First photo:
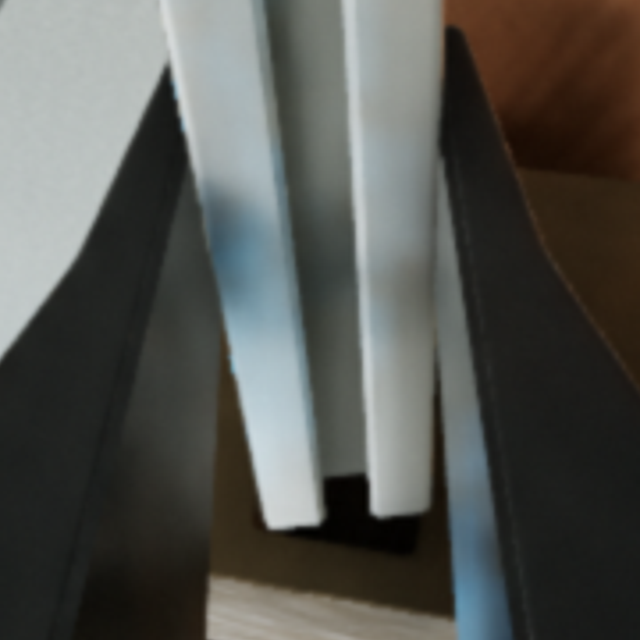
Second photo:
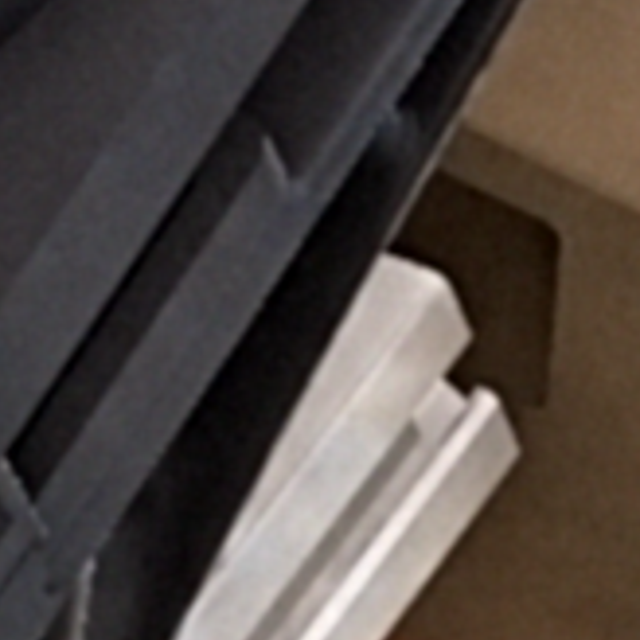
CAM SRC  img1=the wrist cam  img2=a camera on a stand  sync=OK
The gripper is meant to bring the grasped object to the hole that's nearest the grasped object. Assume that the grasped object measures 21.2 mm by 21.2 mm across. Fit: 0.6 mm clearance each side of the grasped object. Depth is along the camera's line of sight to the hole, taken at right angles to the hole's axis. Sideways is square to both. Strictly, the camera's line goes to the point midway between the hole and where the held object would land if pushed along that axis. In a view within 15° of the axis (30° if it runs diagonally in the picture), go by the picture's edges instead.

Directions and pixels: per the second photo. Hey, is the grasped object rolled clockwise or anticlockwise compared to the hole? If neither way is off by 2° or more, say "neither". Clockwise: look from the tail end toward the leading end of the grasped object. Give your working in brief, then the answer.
Across its leading end, its midline runs from (251, 283) to (484, 369)
Matched to the hole, that would run from (244, 259) to (490, 393)
So it's rolled about 17° anticlockwise
Final answer: anticlockwise
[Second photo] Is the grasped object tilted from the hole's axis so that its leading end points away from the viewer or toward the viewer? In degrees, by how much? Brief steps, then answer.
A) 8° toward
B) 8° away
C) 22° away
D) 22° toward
If it were straight, the grasped object would be seen about 58° from end-on
It's seen about 66° from end-on
Its tail end leans 66 - 58 = 8° away from the viewer, so its leading end points toward the viewer
Final answer: A
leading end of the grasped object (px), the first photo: (341, 440)
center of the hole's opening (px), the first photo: (346, 457)
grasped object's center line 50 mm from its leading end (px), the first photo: (321, 220)
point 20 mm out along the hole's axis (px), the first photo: (329, 405)
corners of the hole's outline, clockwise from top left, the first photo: (285, 367), (439, 390), (414, 557), (248, 528)
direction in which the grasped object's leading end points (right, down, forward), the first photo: [0.03, 0.70, 0.71]
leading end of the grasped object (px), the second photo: (366, 326)
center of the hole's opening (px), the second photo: (421, 257)
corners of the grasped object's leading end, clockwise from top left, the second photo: (209, 191), (445, 276), (523, 460), (291, 373)
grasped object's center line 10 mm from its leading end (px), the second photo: (290, 427)
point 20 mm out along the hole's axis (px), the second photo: (278, 446)
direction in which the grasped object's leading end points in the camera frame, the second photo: [0.56, -0.73, 0.40]
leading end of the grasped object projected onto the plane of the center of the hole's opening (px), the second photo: (420, 255)
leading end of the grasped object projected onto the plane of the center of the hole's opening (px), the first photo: (347, 458)
